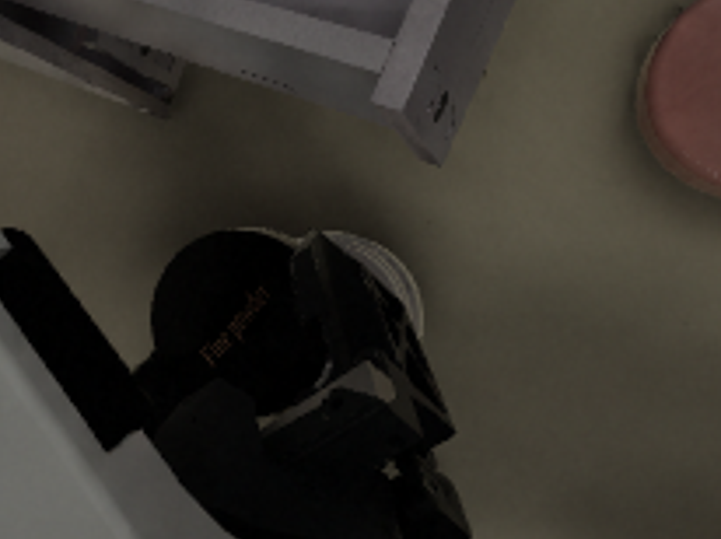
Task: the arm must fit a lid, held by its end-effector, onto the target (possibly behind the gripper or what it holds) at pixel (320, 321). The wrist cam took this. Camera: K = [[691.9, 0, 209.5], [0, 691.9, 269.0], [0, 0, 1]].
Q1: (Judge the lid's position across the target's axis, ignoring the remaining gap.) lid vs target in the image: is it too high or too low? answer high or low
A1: high

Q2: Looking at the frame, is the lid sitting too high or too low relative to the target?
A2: Too high

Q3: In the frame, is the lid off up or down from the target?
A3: up

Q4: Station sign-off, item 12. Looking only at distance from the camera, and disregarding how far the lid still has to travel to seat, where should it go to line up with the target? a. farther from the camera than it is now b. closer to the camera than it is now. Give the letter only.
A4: b

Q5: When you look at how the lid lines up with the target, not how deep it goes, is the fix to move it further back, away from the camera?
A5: No

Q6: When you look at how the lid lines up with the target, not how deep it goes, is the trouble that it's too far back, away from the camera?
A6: Yes
